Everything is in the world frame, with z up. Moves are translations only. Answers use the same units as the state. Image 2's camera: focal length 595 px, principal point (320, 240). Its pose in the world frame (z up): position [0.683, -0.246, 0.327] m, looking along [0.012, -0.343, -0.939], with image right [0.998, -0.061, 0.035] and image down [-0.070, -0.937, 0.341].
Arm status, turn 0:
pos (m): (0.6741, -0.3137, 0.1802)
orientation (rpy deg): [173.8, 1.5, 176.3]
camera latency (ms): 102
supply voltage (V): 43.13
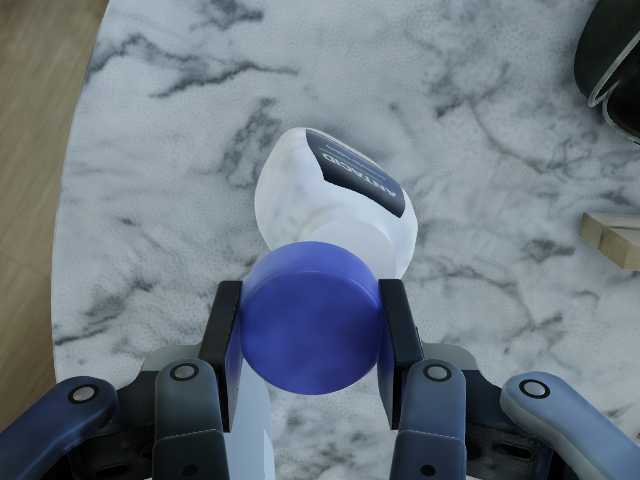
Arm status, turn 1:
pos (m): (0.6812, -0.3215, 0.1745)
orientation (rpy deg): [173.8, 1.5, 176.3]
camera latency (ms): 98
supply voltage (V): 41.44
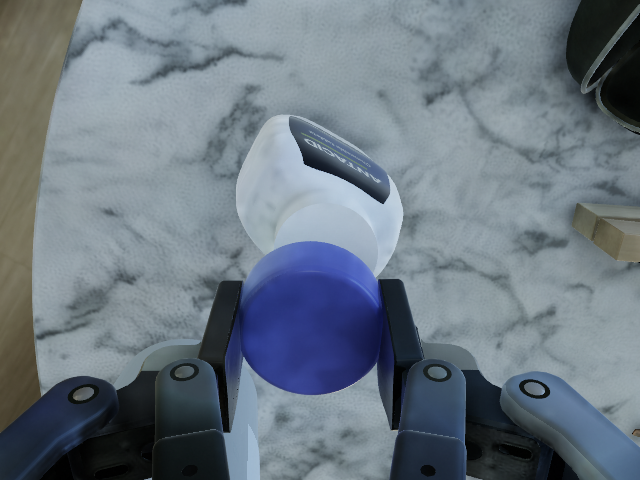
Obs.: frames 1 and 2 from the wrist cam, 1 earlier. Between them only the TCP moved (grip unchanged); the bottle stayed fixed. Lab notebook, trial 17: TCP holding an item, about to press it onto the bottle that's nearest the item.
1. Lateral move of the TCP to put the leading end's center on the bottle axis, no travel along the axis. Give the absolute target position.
(0.6866, -0.3202, 0.1745)
